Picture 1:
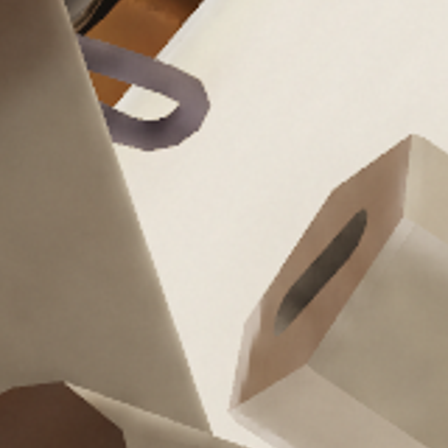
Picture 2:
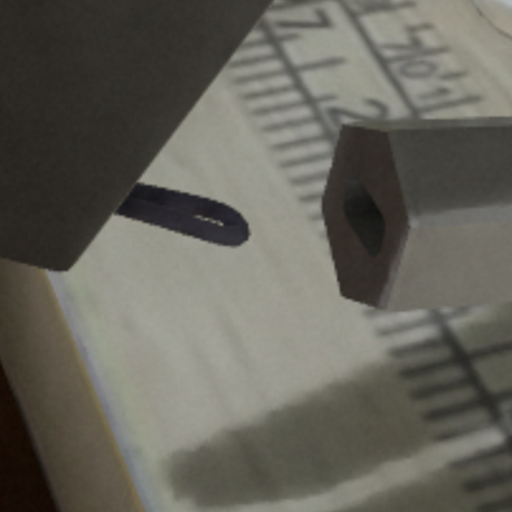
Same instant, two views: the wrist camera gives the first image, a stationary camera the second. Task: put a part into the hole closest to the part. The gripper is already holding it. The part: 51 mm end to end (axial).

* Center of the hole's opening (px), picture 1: [320, 272]
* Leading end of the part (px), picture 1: [199, 125]
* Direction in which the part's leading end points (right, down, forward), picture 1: [0.85, 0.35, 0.40]
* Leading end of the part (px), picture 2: [246, 229]
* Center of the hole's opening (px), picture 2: [363, 215]
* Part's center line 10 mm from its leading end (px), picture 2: [136, 200]
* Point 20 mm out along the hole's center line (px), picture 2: [110, 231]
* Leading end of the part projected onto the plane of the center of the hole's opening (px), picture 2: [349, 223]
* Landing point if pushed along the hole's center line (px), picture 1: [345, 224]
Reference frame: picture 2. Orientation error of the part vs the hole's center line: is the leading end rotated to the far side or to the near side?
Far side
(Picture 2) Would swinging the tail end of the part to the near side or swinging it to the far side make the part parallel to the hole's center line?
Far side
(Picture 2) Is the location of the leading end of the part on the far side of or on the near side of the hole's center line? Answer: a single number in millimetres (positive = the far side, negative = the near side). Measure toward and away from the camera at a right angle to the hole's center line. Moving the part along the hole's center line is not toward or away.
+2.7
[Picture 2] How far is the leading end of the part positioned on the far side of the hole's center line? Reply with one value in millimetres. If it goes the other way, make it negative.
+2.7
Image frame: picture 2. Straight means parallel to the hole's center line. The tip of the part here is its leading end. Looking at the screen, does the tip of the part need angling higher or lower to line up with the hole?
Higher
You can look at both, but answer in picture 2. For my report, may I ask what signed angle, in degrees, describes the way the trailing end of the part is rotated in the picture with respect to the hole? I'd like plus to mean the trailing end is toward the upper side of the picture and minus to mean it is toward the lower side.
+15.2°
